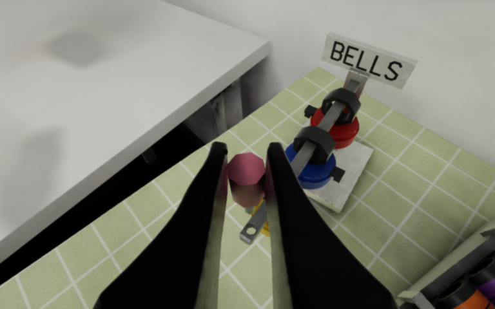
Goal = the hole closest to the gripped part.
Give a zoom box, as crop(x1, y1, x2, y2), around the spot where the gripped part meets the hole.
crop(190, 160, 290, 260)
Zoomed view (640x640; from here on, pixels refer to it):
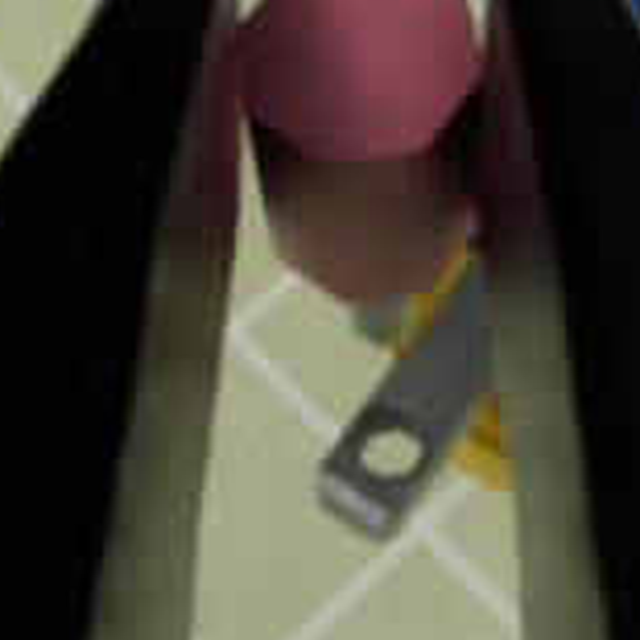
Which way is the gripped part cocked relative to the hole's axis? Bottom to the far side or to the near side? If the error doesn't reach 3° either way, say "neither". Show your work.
Bottom at (383, 336)
30 mm back along its center line: (369, 179)
If it were straight, that would be at (375, 172)
The difference has a component of 7.3 px to the near side
At about 12.58 px/mm, that's 7.3 / 12.58 = 0.6 mm
Its tail end leans asin(0.6 / 30) = 1° that way, so its bottom points to the far side
Answer: neither
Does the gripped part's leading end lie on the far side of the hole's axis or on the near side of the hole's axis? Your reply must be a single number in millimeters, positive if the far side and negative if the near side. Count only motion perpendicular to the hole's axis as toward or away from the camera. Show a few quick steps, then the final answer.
Bottom at (383, 336), hole at (391, 441)
Gap along the axis ≈ 27.9 mm
Pushed straight in, it lands at (388, 447)
Its miss has a component of 5.6 px to the near side
Scale that way ≈ 9.94 px/mm
Offset = 5.6 / 9.94 = 0.6 mm
Answer: -0.6
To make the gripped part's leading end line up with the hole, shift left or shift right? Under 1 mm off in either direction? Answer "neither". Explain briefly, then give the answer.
Bottom at (383, 336), hole at (391, 441)
Gap along the axis ≈ 27.9 mm
Pushed straight in, it lands at (388, 447)
Its miss has a component of 2.7 px left
Scale that way ≈ 10.14 px/mm
Offset = 2.7 / 10.14 = 0.3 mm
Answer: neither
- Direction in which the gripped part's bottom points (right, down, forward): [0.04, 0.55, 0.83]
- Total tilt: 1°
